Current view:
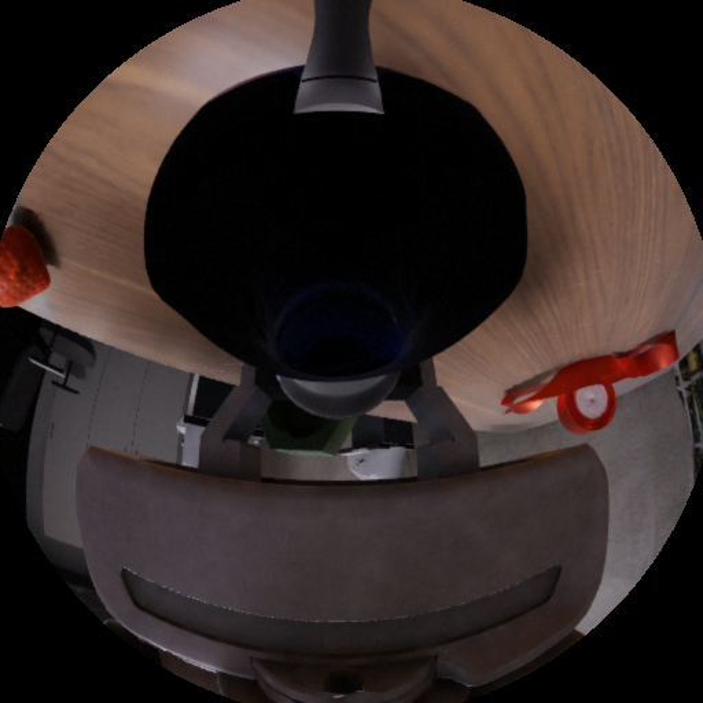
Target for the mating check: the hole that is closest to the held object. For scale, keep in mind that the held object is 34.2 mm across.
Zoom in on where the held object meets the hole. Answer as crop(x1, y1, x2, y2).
crop(140, 140, 560, 560)
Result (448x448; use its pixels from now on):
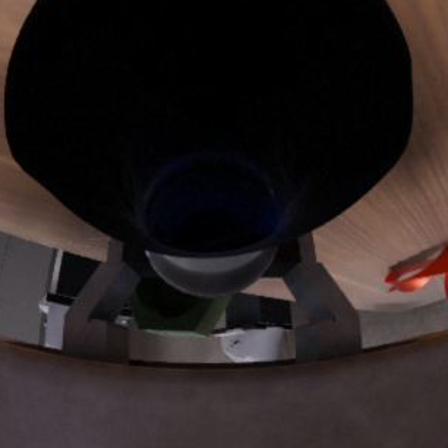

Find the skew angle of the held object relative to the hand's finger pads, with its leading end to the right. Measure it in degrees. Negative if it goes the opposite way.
0

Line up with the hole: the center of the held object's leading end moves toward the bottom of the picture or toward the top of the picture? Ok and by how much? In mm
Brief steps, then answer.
Leading end at (211, 256), hole at (168, 281)
Gap along the axis ≈ 21.8 mm
Pushed straight in, it lands at (218, 271)
Its miss has a component of 9.3 px toward the top of the picture
Scale that way ≈ 1.84 px/mm
Offset = 9.3 / 1.84 = 5.1 mm
Answer: down, 5.1 mm

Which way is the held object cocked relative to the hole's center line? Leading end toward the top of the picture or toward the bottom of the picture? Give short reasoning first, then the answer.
Leading end at (211, 256)
50 mm back along its center line: (211, 231)
If it were straight, that would be at (180, 192)
The difference has a component of 37.3 px toward the bottom of the picture
At about 3.22 px/mm, that's 37.3 / 3.22 = 11.6 mm
Its rear end leans asin(11.6 / 50) = 13° that way, so its leading end points toward the top of the picture
Answer: up

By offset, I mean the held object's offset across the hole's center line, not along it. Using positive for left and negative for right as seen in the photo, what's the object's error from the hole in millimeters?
-26.8 mm

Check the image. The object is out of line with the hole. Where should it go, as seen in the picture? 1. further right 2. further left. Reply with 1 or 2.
2
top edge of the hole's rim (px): (171, 248)
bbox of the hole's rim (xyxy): [135, 248, 203, 317]
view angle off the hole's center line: 25°
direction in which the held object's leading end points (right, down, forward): [-0.05, 0.24, 0.97]
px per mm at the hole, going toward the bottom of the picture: 1.8
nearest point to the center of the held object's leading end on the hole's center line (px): (153, 268)
